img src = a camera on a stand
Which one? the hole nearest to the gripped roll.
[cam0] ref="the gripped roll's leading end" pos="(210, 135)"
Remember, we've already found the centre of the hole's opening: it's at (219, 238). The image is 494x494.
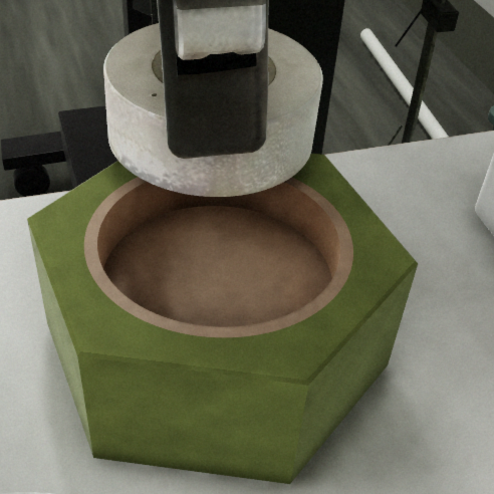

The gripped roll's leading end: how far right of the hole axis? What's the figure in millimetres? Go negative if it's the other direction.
-3.1

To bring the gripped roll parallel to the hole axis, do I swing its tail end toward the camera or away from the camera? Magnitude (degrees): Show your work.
Lower end at (210, 135)
10 mm back along its center line: (212, 102)
If it were straight, that would be at (211, 102)
The difference has a component of 0.0 px toward the camera
At about 2.03 px/mm, that's 0.0 / 2.03 = 0.0 mm
Its tail end leans asin(0.0 / 10) = 0° that way
=> 0°

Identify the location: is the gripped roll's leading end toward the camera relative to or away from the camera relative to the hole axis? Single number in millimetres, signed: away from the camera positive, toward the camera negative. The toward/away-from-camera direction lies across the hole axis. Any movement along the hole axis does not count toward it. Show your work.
Lower end at (210, 135), hole at (219, 238)
Gap along the axis ≈ 3.4 mm
Pushed straight in, it lands at (210, 146)
Its miss has a component of 91.2 px away from the camera
Scale that way ≈ 2.38 px/mm
Offset = 91.2 / 2.38 = 38.3 mm
=> 38.3

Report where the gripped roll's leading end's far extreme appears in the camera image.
(213, 84)

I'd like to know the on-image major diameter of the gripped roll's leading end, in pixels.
204 px

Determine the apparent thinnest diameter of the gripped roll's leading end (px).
113 px

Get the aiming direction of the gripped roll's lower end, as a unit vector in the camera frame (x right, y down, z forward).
[-0.06, 0.69, 0.72]

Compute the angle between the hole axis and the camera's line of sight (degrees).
50°

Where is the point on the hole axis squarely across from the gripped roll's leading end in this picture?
(220, 227)
